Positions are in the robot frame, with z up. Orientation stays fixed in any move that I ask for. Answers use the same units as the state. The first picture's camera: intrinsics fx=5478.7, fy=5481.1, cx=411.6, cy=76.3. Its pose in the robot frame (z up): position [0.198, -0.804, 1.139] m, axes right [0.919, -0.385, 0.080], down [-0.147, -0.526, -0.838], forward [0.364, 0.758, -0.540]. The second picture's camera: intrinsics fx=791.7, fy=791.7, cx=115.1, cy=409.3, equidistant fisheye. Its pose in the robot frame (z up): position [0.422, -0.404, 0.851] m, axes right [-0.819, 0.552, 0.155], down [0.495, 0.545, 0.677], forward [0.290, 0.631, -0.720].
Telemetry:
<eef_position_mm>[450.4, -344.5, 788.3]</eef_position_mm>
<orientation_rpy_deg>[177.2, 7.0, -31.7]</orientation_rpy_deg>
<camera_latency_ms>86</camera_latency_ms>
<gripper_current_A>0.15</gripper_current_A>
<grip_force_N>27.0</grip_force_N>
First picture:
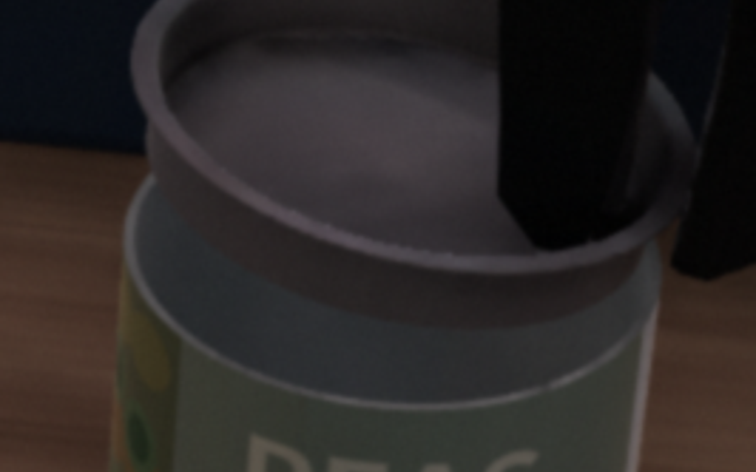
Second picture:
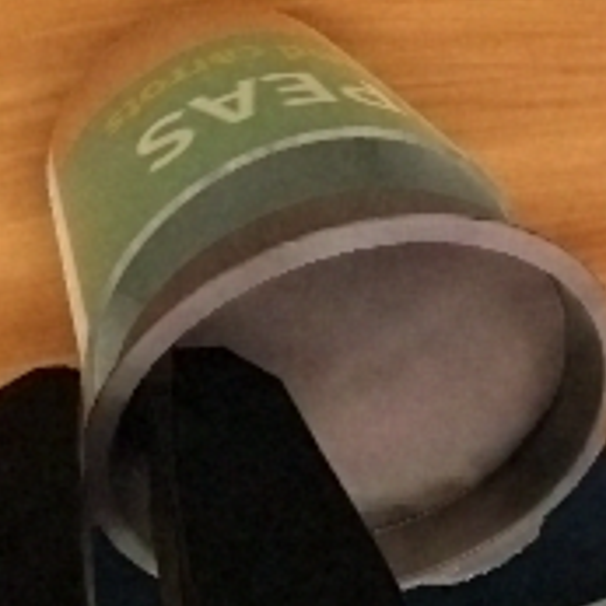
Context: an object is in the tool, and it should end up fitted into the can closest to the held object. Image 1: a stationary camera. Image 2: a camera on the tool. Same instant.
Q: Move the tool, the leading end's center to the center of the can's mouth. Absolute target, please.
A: [450.5, -344.7, 778.6]
